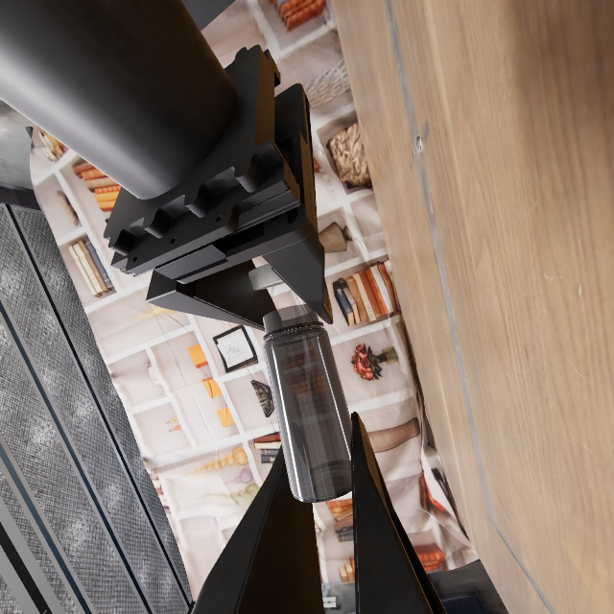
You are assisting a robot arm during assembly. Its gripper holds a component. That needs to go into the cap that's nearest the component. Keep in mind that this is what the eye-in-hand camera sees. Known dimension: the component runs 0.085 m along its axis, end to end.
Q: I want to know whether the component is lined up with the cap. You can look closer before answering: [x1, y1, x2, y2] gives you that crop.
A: [210, 240, 490, 520]
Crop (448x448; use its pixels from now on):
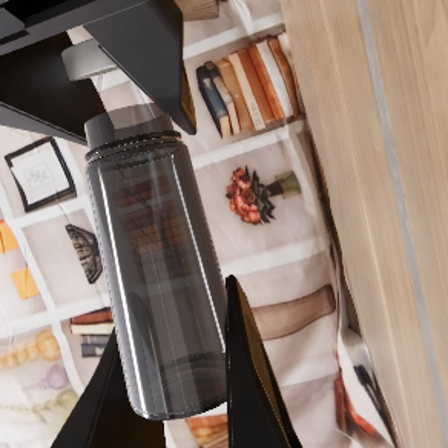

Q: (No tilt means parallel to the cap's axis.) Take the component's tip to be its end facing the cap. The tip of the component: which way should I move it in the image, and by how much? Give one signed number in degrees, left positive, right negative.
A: 3°

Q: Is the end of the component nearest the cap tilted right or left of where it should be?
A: right

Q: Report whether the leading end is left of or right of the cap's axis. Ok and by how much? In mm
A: left, 1.4 mm

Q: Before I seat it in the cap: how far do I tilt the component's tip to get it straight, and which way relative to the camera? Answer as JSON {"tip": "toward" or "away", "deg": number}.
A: {"tip": "toward", "deg": 18}

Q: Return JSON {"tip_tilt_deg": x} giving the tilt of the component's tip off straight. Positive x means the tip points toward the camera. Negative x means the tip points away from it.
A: {"tip_tilt_deg": -18}
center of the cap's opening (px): [116, 68]
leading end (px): [126, 117]
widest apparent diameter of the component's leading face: 86 px
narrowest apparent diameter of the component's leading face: 20 px
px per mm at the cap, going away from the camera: 0.1
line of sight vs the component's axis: 77°
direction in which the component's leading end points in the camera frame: [-0.24, -0.94, 0.24]
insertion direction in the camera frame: [-0.28, -0.96, -0.08]
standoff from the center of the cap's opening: 18.2 mm
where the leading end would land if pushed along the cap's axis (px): [112, 67]
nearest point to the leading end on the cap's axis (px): [129, 114]
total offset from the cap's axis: 10.8 mm
